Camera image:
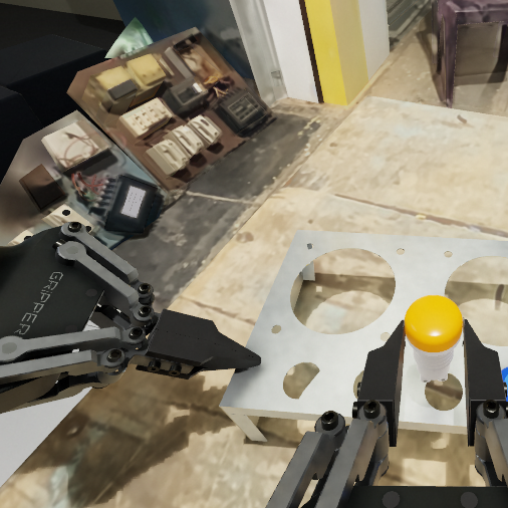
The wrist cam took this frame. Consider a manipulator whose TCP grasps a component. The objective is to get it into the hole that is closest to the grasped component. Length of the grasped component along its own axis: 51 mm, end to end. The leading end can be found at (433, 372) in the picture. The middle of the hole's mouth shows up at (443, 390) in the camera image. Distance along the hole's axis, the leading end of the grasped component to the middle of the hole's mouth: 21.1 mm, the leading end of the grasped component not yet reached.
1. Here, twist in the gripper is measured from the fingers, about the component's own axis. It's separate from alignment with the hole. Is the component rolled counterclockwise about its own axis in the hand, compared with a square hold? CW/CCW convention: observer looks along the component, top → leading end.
yes
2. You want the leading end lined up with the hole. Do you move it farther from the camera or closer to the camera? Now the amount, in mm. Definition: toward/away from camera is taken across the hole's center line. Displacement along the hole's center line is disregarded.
farther, 0.1 mm
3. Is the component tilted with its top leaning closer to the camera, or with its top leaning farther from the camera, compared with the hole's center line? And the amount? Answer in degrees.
farther, 4 degrees
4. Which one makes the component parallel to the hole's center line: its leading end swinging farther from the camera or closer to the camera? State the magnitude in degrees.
farther, 4 degrees
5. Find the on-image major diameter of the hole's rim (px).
39 px
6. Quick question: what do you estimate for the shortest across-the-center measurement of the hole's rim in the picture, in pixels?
38 px
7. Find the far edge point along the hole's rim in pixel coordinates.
(443, 372)
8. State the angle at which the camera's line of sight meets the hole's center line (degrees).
24 degrees
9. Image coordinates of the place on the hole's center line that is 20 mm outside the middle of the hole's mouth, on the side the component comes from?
(444, 373)
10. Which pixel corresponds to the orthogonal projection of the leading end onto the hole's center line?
(444, 372)
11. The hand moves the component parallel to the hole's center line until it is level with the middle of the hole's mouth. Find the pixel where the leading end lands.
(433, 390)
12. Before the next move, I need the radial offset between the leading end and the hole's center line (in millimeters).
5.8 mm
